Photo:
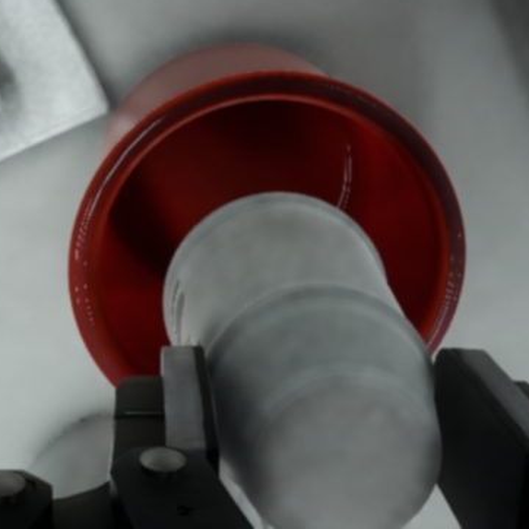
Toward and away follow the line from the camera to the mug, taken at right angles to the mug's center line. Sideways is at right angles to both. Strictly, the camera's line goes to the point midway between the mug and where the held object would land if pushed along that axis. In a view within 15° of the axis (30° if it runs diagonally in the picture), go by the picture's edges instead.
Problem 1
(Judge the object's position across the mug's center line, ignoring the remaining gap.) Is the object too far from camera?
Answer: No
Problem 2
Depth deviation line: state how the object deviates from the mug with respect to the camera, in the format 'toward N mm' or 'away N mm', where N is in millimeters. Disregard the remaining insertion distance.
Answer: toward 5 mm
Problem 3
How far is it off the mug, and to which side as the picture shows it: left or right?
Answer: 1 mm to the left
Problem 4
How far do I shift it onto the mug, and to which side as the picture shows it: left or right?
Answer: 1 mm to the right
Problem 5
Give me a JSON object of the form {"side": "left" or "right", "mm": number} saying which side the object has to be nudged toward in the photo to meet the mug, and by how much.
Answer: {"side": "right", "mm": 1}
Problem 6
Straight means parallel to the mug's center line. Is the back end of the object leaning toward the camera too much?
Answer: Yes
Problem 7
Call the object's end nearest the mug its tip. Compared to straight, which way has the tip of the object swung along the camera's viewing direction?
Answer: Away from the camera
